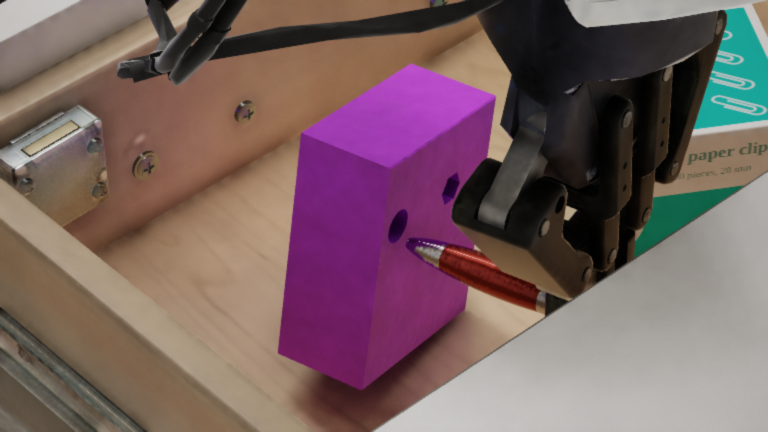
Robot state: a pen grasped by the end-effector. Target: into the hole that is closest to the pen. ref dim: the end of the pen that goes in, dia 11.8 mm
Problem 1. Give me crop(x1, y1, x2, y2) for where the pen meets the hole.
crop(350, 150, 550, 350)
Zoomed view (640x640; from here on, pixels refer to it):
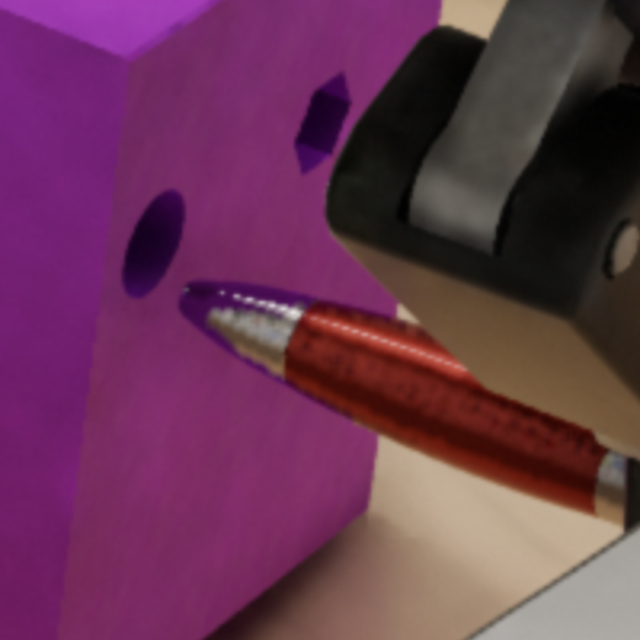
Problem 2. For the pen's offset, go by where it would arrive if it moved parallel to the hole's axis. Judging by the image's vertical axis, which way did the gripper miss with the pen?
Down
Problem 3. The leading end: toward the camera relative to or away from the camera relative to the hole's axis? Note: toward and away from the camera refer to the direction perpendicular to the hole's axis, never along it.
Away
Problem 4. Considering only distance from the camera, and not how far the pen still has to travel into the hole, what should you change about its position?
Move it closer to the camera
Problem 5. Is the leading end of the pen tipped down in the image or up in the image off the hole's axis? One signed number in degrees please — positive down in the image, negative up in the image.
1
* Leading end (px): (185, 296)
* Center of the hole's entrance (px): (153, 244)
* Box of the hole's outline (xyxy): [122, 189, 184, 298]
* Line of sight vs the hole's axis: 66°
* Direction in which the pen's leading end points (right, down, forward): [-0.84, -0.33, 0.43]
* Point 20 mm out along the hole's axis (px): (314, 310)
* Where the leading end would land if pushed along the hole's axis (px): (149, 281)
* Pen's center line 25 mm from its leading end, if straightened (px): (387, 379)
